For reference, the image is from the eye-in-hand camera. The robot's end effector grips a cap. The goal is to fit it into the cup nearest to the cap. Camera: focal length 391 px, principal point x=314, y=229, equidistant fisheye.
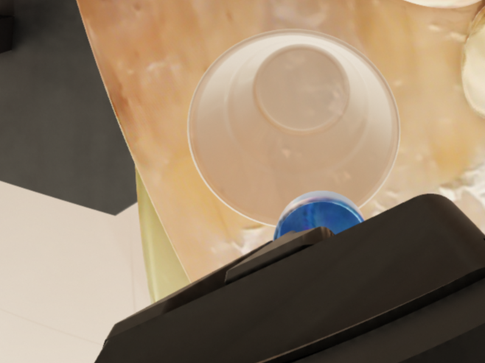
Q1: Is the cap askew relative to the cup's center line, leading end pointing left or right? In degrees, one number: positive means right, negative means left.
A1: 1
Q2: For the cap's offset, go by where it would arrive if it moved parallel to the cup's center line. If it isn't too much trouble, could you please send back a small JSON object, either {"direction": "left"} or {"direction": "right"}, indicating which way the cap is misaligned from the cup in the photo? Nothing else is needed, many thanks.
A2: {"direction": "right"}
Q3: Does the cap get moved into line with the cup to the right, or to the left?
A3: left
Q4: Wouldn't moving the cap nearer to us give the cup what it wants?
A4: Yes
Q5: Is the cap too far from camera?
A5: Yes
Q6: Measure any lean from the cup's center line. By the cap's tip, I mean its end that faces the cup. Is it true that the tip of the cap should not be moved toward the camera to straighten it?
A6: No
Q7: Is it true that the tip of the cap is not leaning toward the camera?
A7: Yes
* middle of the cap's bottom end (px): x=321, y=234
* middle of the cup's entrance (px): x=292, y=138
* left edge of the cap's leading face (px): x=276, y=231
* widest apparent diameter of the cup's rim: 208 px
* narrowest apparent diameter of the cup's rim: 193 px
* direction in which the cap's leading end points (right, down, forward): [0.02, -0.30, 0.95]
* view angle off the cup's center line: 20 degrees
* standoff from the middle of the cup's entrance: 7 mm
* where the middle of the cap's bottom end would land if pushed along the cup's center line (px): x=321, y=224
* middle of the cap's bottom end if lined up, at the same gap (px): x=290, y=145
